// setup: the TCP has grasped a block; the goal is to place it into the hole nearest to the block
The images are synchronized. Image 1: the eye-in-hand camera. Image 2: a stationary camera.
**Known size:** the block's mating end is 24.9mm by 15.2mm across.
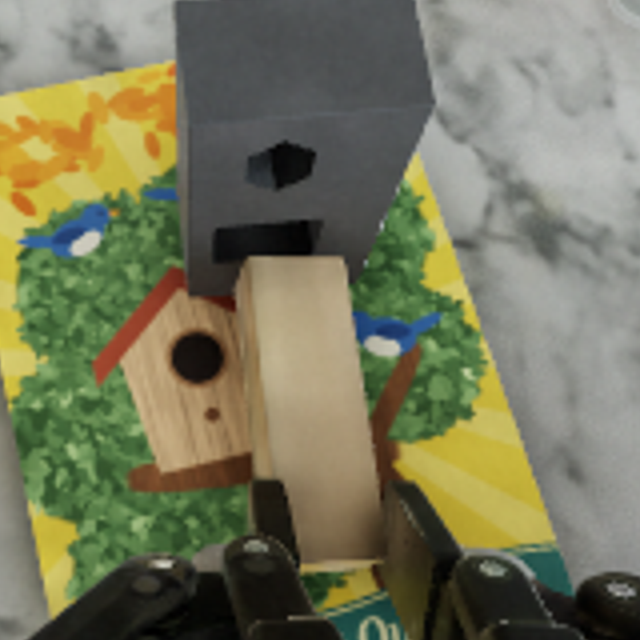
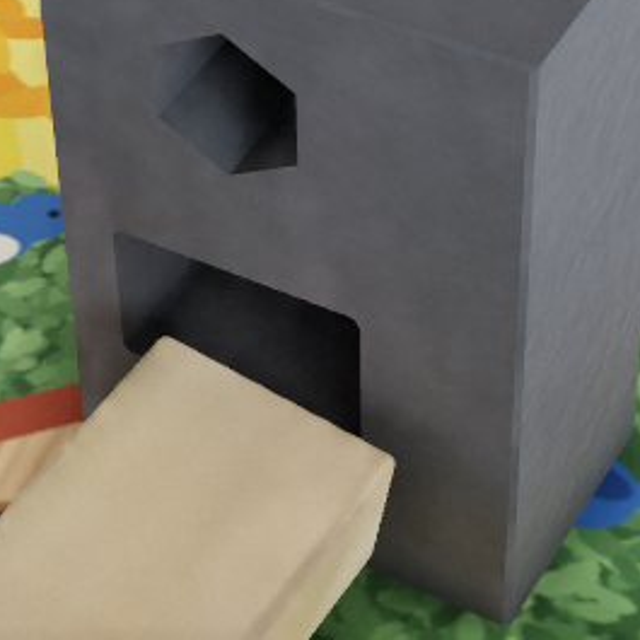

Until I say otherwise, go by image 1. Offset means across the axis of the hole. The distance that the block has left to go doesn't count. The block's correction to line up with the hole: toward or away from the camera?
Toward
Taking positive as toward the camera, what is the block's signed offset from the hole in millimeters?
-8.4 mm
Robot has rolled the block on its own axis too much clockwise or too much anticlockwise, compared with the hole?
clockwise
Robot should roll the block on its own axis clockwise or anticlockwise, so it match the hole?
anticlockwise
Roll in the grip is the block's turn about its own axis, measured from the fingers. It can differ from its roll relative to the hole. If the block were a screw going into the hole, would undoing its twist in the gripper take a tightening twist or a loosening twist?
It would take a loosening twist of 8.9 degrees.
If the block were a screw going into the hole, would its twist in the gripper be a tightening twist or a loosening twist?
It would be a tightening twist of 8.9 degrees.
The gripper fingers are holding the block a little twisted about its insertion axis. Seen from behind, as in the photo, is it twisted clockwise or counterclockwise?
Clockwise
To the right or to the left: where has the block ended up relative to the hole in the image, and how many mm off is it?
To the right, 4.2 mm
